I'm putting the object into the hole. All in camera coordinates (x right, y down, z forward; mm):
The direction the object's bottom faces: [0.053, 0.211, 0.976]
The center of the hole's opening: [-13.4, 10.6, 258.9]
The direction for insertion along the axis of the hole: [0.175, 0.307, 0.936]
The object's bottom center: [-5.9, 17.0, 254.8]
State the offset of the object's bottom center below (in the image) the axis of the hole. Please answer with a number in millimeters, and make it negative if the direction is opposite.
+7.3

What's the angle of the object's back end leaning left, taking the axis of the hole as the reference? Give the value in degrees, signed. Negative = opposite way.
-7

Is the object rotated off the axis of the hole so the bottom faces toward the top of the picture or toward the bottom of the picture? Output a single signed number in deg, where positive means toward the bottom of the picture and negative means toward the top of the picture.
-6

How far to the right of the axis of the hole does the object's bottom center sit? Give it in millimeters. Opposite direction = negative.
+7.7
